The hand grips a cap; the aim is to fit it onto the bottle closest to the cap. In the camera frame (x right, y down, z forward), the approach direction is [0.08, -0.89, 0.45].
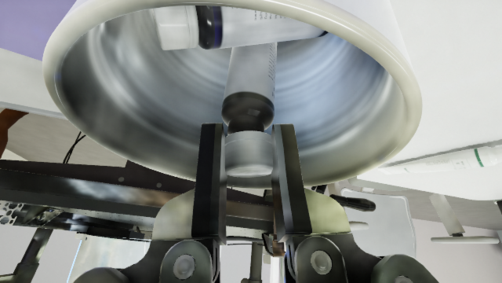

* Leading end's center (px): (248, 140)
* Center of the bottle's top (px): (245, 135)
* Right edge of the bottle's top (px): (263, 137)
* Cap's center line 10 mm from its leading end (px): (249, 163)
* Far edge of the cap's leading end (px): (247, 149)
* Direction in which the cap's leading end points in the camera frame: [-0.03, -0.93, 0.36]
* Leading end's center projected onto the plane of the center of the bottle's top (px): (249, 133)
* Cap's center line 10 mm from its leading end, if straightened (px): (246, 163)
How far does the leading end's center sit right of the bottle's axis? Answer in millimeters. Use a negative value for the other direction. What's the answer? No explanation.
1.6
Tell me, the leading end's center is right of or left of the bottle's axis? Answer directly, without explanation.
Right
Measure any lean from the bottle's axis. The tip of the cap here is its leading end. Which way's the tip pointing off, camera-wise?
Toward the camera.
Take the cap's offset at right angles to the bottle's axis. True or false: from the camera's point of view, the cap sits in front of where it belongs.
True
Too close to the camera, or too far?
Too close.
